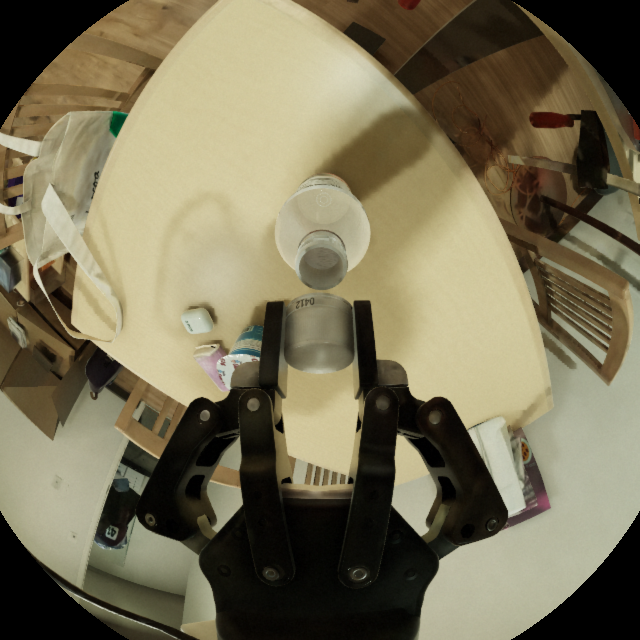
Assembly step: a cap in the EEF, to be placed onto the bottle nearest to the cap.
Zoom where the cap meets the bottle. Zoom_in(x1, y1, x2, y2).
zoom_in(210, 220, 410, 420)
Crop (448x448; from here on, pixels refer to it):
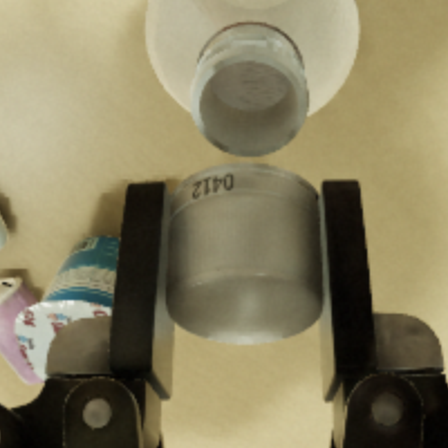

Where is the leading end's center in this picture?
[245, 212]

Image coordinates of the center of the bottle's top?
[249, 107]

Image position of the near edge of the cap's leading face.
[248, 160]

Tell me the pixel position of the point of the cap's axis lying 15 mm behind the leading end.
[244, 275]

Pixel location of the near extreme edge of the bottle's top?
[251, 53]

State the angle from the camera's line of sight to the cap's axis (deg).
54

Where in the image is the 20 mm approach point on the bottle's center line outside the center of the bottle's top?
[247, 152]

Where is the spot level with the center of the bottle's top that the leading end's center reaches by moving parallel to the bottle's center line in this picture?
[246, 168]

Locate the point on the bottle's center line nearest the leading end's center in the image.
[247, 146]

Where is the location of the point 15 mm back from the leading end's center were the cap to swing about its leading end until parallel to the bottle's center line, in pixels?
[243, 259]

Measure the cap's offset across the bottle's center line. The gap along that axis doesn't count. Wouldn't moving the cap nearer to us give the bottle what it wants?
Yes

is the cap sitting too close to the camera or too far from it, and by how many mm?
too far from the camera, 16 mm

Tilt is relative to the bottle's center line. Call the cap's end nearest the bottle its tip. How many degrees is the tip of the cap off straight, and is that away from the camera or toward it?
18°, toward the camera

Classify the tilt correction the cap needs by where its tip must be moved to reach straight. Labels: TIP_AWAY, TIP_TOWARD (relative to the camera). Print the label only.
TIP_AWAY
